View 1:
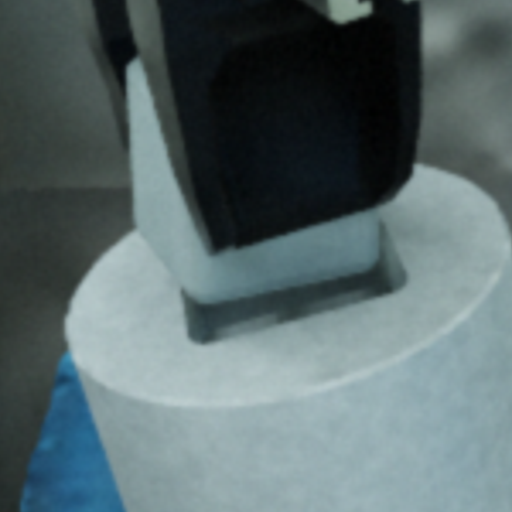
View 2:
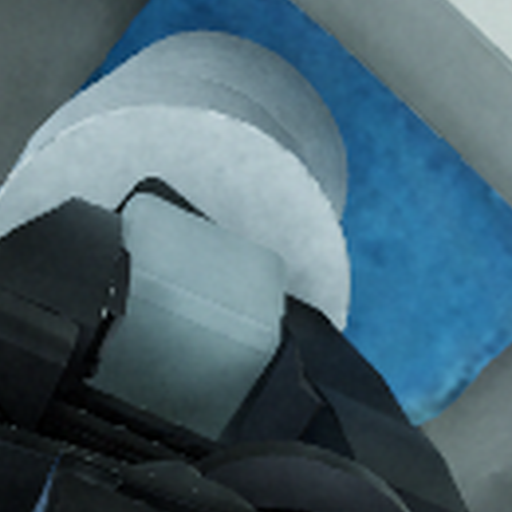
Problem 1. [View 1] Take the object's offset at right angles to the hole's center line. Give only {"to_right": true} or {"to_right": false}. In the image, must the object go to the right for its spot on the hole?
{"to_right": true}
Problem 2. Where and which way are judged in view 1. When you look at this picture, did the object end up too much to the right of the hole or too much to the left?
left
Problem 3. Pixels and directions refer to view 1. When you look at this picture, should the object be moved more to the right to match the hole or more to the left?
right
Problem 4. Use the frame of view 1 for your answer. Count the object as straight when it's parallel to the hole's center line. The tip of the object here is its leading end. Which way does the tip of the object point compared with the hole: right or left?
Left
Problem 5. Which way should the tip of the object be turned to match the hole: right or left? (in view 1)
Right
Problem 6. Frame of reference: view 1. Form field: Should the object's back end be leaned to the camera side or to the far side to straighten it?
The back end should be leaned 2° to the camera side.
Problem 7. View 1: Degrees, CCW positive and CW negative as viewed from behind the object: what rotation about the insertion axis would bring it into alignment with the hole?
-15°
